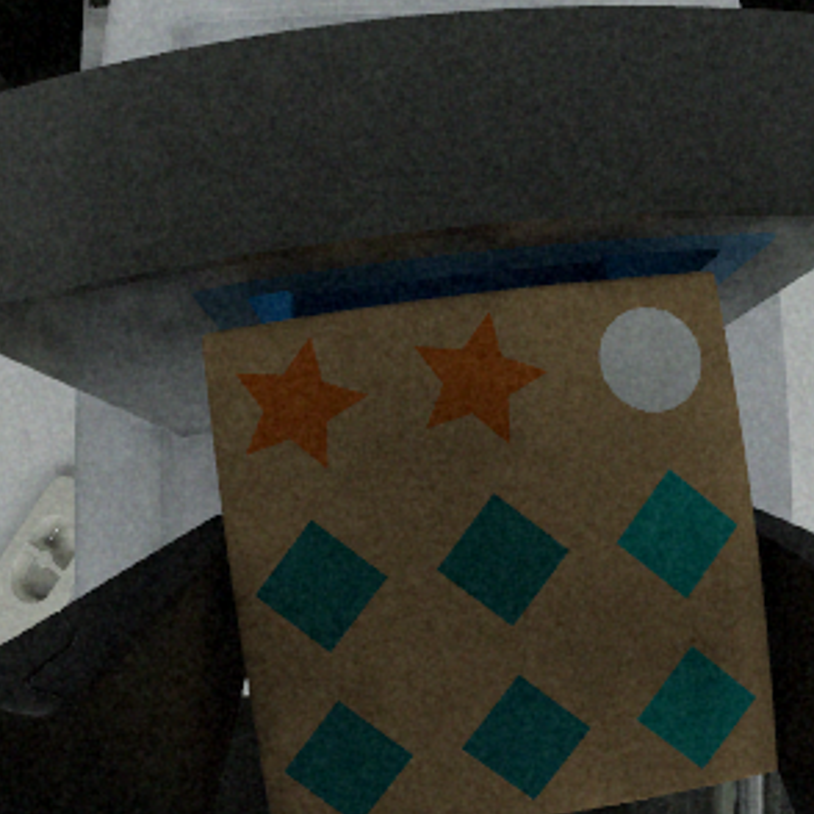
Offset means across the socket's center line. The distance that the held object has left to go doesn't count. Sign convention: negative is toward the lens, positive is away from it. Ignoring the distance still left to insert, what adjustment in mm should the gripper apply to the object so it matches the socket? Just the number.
12
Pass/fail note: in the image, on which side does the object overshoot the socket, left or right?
Left
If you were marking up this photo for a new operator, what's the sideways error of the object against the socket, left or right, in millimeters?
Left, 4 mm
